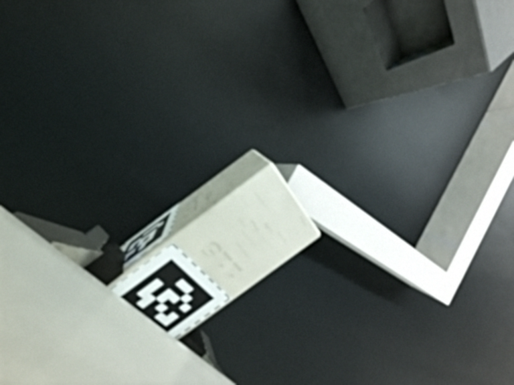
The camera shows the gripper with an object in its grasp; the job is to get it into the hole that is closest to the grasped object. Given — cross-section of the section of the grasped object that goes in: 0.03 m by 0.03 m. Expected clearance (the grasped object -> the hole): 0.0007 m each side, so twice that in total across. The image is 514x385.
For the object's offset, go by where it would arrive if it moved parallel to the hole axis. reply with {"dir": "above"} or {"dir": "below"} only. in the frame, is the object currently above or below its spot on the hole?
{"dir": "below"}
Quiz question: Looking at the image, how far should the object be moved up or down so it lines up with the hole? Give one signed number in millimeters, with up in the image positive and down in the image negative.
+20.8 mm
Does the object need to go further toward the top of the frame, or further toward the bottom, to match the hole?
Further toward the top
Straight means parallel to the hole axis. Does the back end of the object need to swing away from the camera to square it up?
No
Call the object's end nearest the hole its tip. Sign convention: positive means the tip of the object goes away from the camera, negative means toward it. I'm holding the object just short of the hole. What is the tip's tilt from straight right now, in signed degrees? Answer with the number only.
-13
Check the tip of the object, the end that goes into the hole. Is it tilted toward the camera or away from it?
Toward the camera
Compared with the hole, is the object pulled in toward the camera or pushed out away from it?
Pulled in
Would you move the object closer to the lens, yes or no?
No
